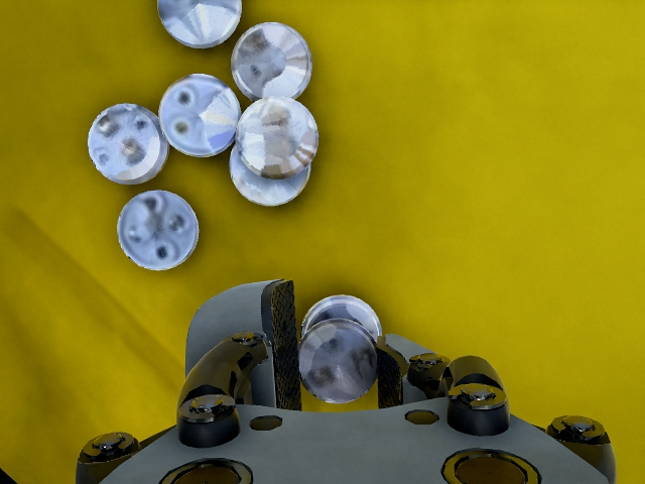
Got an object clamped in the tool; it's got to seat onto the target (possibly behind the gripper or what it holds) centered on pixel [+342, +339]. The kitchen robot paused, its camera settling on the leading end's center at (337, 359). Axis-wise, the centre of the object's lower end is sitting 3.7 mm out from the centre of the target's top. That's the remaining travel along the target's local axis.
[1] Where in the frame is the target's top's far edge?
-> (344, 375)
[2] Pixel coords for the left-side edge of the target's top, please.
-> (305, 341)
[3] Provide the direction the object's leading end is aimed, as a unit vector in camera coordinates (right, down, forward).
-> [0.01, -0.04, 1.00]
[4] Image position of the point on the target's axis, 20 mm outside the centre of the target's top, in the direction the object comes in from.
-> (343, 357)
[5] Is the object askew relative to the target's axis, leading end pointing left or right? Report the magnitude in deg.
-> 0°
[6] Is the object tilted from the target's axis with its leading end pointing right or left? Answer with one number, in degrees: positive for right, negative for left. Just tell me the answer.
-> 0
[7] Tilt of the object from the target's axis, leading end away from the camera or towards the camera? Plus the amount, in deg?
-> Away, 3°
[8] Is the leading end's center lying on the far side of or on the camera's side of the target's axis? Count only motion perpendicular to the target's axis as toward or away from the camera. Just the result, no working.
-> Far side
